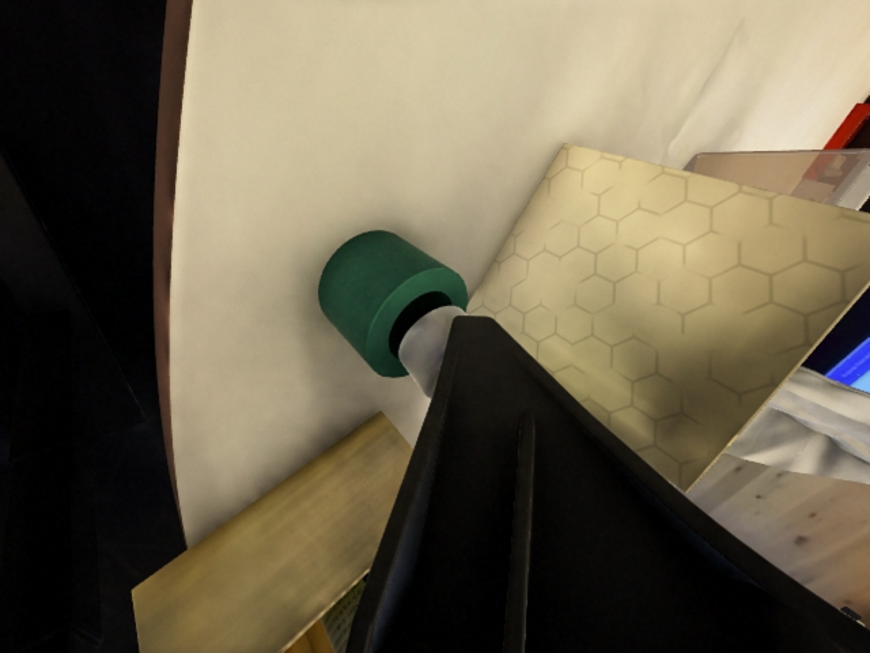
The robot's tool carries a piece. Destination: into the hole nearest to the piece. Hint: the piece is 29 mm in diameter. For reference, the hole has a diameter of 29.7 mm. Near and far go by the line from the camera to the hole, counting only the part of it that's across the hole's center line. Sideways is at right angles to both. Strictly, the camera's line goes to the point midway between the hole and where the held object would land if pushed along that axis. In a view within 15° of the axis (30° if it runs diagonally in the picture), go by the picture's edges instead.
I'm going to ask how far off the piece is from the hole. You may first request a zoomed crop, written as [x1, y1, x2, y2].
[360, 250, 500, 390]
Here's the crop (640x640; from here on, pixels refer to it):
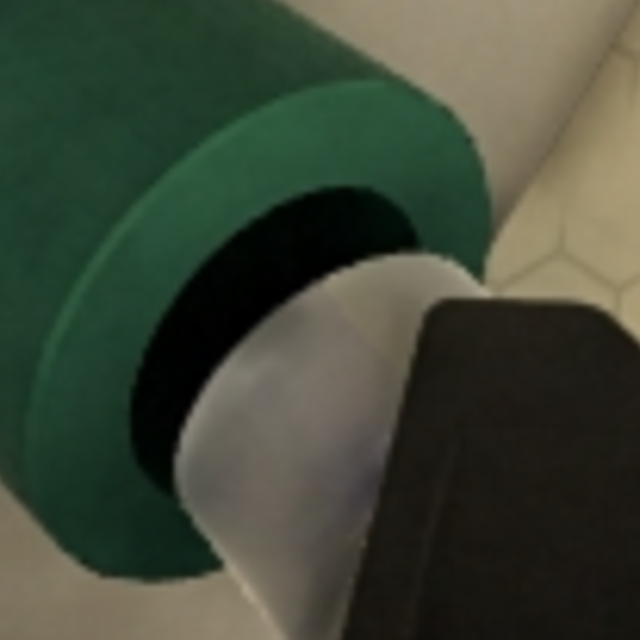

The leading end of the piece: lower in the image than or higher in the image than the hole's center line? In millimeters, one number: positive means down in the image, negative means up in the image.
0

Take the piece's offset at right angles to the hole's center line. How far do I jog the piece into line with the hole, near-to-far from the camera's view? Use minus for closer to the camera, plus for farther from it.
-2 mm

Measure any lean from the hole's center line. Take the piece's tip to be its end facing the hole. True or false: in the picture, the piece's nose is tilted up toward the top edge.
True
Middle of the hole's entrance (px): [284, 351]
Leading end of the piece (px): [331, 396]
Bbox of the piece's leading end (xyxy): [172, 249, 476, 528]
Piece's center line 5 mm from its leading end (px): [367, 437]
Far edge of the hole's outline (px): [359, 415]
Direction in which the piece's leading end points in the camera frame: [-0.56, -0.63, 0.54]
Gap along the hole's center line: 5 mm
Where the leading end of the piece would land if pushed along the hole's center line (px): [293, 363]
